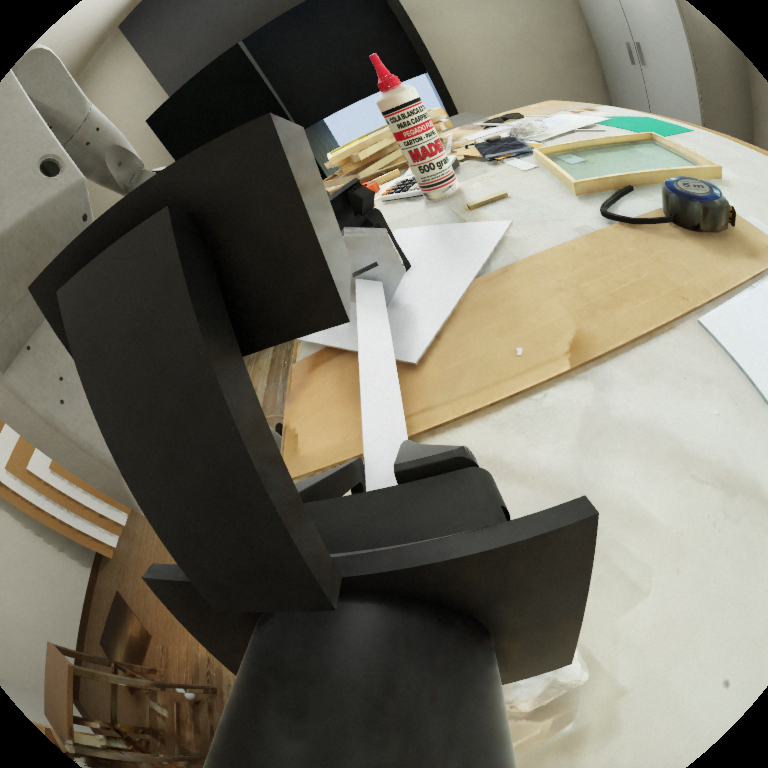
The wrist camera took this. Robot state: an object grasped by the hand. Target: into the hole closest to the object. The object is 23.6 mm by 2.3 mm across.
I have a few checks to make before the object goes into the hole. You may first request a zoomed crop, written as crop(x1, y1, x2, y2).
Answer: crop(320, 250, 420, 350)
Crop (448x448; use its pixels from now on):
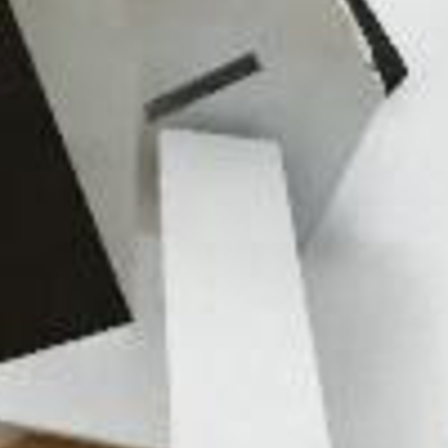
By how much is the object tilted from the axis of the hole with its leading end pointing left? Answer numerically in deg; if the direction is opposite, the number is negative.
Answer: -1.0
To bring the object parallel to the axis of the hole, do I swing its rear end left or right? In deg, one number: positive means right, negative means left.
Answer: +1.0
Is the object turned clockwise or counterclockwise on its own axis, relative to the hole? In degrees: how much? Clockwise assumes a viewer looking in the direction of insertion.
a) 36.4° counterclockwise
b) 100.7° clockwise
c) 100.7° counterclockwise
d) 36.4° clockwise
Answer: d
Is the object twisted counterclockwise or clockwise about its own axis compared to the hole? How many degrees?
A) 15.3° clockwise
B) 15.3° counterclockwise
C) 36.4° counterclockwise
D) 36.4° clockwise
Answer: D
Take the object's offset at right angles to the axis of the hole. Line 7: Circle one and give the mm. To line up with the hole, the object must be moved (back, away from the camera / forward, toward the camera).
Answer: Forward, toward the camera, 10.3 mm
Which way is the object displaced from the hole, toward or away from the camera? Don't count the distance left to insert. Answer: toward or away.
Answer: away
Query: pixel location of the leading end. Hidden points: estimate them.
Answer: x=218, y=140
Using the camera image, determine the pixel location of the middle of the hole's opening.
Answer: x=198, y=88
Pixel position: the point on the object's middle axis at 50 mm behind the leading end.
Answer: x=232, y=279
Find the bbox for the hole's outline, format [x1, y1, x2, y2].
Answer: [135, 51, 262, 125]
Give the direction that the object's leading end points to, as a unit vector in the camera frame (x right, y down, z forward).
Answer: [-0.09, -0.72, 0.69]
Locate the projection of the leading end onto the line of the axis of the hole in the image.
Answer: x=199, y=95
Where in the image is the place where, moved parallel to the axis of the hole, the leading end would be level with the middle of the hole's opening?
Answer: x=217, y=132
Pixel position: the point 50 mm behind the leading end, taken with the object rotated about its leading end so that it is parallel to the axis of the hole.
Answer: x=237, y=275
